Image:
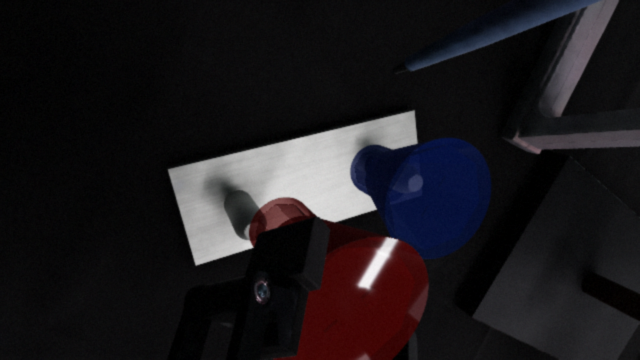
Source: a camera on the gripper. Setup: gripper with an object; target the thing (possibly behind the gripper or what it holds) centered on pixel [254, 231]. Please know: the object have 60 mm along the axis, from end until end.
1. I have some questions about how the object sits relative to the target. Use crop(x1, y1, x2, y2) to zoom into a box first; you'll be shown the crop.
crop(190, 170, 320, 300)
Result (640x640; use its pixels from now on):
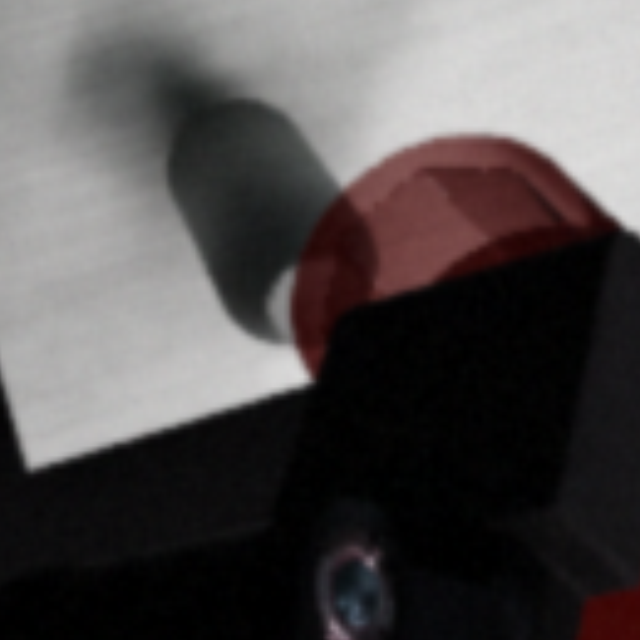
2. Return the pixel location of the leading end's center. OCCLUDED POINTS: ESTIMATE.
(446, 282)
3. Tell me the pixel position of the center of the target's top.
(317, 302)
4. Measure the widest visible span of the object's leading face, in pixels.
328
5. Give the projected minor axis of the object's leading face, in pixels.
267
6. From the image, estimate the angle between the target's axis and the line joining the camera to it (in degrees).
24
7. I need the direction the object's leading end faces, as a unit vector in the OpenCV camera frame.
[-0.44, -0.34, 0.83]
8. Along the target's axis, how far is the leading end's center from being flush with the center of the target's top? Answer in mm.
3 mm
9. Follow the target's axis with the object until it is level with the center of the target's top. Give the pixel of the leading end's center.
(438, 272)
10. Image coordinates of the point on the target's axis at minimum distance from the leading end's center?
(324, 313)
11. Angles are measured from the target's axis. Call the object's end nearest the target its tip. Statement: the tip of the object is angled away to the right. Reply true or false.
false
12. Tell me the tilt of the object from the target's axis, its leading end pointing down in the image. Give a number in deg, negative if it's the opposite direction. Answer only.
-7
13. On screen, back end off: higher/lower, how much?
Lower, 7°
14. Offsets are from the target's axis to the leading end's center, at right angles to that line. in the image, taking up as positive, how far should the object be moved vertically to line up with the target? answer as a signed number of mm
-1 mm
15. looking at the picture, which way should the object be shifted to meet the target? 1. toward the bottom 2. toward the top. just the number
1
